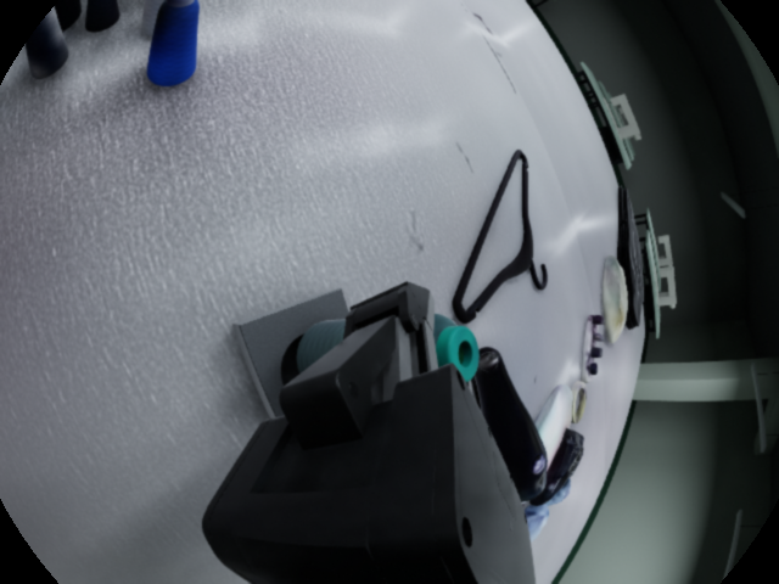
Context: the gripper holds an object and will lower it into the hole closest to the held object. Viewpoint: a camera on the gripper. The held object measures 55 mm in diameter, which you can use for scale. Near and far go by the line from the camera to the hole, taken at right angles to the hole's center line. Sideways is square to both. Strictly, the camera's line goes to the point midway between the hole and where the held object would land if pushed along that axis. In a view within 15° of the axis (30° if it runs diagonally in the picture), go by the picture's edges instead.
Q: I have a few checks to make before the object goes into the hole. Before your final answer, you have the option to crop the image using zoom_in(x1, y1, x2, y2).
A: zoom_in(180, 210, 500, 530)
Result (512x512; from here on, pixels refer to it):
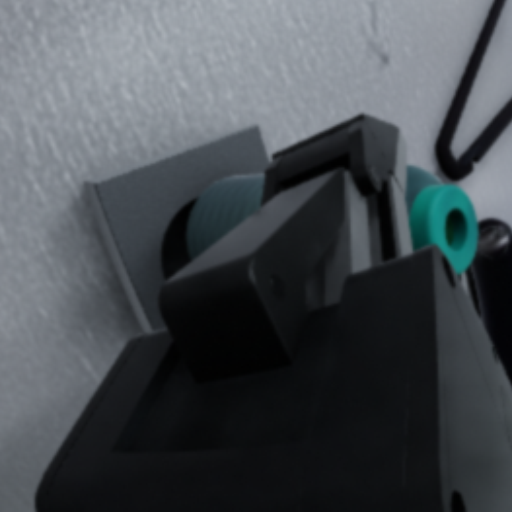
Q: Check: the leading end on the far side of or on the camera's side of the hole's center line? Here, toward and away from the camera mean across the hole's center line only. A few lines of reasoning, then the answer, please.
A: Leading end at x=238, y=237, hole at x=221, y=254
Gap along the axis ≈ 10.1 mm
Pushed straight in, it lands at x=229, y=235
Its miss has a component of 3.0 px away from the camera
Scale that way ≈ 1.96 px/mm
Offset = 3.0 / 1.96 = 1.5 mm
Answer: far side
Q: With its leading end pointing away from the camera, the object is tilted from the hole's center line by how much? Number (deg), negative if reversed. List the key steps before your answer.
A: Leading end at x=238, y=237
50 mm back along its center line: x=312, y=236
If it were straight, that would be at x=296, y=251
The difference has a component of 12.2 px away from the camera
At about 2.3 px/mm, that's 12.2 / 2.3 = 5.3 mm
Its tail end leans asin(5.3 / 50) = 6° that way, so its leading end points towards the camera
Answer: -6
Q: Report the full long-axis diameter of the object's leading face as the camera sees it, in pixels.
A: 120
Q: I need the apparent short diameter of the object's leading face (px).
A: 101
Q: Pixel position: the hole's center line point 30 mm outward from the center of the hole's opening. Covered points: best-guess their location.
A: x=249, y=264
